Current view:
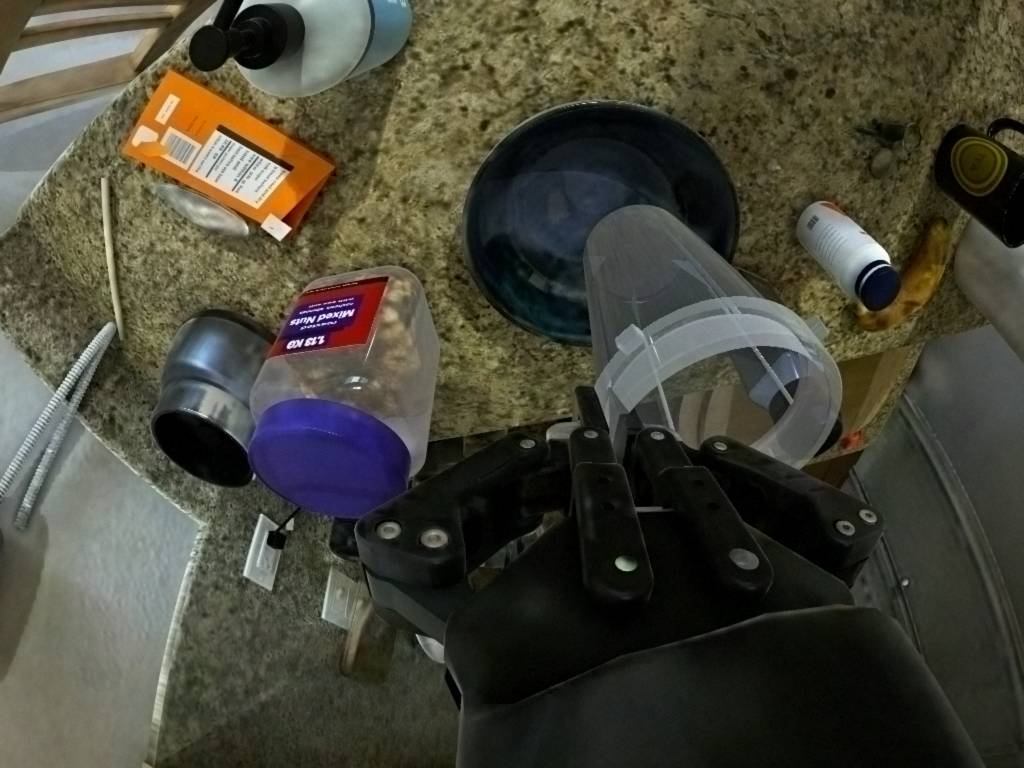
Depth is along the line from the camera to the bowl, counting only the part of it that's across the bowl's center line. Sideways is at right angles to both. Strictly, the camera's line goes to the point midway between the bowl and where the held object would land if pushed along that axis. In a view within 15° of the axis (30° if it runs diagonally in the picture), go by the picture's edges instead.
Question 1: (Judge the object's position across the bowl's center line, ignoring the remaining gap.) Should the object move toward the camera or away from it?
toward
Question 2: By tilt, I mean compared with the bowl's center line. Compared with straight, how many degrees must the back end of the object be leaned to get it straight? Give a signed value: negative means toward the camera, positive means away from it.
+4.7°
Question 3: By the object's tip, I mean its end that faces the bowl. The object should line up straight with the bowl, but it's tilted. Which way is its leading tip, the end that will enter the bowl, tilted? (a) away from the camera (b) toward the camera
a
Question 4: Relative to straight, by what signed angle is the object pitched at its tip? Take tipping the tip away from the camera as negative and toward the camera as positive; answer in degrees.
-4.7°
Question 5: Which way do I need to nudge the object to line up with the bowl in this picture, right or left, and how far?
Left, 13.5 mm
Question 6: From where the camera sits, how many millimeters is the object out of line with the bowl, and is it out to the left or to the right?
13.5 mm, to the right
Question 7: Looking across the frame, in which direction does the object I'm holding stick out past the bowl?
To the right.
